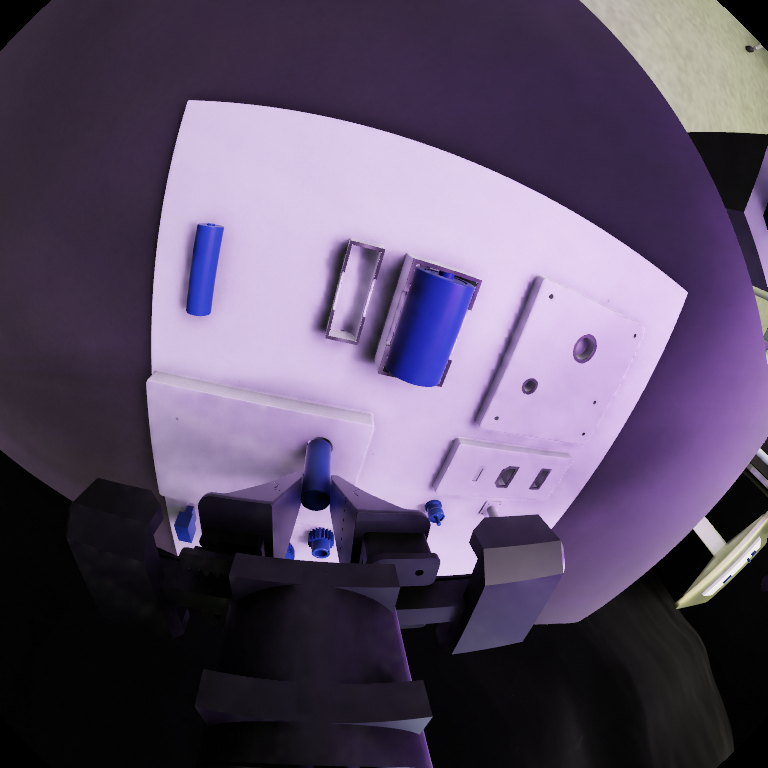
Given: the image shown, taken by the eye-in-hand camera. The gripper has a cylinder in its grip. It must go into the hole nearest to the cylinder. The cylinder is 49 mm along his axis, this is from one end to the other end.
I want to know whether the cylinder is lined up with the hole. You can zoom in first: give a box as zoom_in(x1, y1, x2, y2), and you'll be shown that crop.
zoom_in(270, 410, 380, 520)
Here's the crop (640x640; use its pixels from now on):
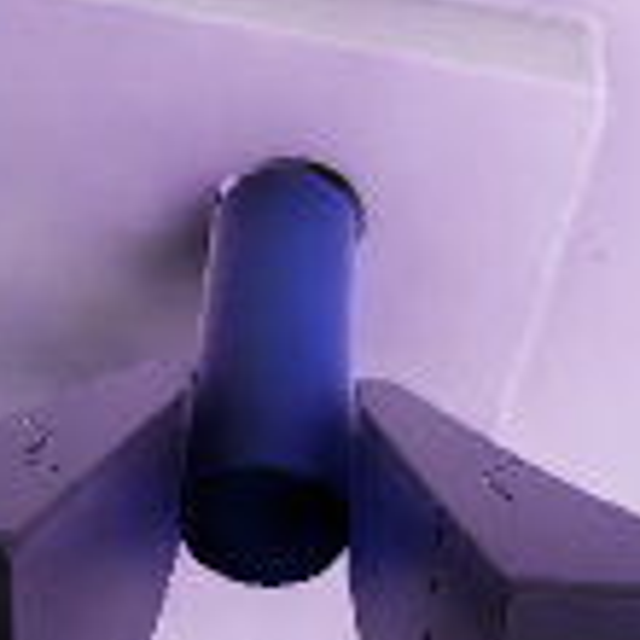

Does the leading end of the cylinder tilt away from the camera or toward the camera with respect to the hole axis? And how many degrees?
Away, 4°

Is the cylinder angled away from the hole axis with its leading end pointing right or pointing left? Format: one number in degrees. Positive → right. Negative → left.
1

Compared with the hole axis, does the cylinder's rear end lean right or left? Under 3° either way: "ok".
ok

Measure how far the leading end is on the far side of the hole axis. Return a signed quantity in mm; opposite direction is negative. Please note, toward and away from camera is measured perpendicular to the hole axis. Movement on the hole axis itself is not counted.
-1
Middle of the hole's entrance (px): [288, 219]
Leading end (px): [284, 224]
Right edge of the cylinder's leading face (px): [356, 229]
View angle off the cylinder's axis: 35°
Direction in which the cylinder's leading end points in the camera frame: [-0.12, -0.41, 0.90]
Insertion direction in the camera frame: [-0.12, -0.47, 0.87]
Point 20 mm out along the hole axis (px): [283, 339]
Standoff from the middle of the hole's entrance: 2 mm
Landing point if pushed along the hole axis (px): [285, 215]
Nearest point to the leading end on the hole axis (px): [288, 229]
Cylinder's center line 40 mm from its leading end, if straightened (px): [273, 486]
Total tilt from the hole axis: 4°
